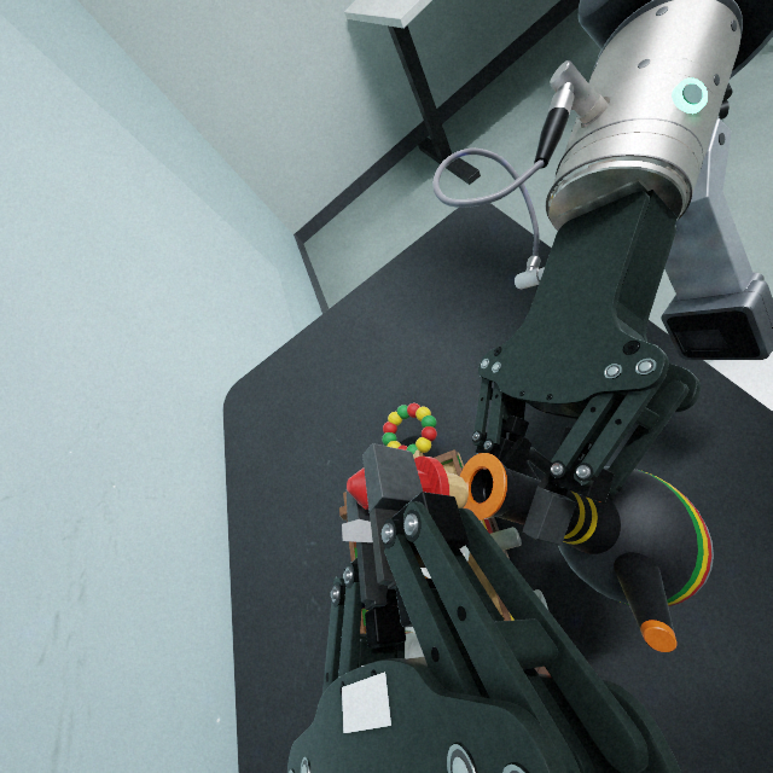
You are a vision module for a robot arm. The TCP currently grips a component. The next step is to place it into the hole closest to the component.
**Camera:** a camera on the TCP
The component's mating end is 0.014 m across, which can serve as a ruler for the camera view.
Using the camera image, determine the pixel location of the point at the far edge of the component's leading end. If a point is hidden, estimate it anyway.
(445, 489)
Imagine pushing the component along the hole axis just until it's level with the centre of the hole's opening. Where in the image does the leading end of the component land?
(486, 501)
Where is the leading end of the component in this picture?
(456, 493)
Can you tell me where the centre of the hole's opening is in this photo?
(479, 485)
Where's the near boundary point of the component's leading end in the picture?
(469, 497)
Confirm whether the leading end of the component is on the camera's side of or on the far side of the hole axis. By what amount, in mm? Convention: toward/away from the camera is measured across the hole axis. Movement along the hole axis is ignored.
6.1 mm to the camera's side
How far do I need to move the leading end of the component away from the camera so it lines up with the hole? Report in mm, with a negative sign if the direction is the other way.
6.1
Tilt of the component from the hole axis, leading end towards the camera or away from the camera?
away
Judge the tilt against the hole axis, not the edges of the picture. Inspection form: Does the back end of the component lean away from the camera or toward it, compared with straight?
The back end leans 5° toward the camera.
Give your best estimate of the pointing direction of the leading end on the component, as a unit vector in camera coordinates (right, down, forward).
[0.85, 0.21, 0.48]
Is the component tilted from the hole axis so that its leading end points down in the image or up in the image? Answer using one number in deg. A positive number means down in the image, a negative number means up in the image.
-9
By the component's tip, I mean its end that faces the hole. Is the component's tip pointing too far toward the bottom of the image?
No
